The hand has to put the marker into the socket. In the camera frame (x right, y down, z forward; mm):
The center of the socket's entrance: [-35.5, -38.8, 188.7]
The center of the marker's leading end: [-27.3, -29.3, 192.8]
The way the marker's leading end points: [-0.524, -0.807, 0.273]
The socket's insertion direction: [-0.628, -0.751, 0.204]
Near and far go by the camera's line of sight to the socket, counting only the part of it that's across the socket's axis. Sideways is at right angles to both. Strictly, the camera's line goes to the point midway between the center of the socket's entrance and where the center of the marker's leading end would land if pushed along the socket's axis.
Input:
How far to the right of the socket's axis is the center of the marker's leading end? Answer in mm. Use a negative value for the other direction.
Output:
0

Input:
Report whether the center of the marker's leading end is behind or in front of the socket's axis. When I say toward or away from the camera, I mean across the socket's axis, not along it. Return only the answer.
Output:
behind

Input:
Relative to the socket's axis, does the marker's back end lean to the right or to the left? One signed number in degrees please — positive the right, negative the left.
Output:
-6.7

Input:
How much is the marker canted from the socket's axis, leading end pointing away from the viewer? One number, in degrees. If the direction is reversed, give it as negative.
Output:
4.1
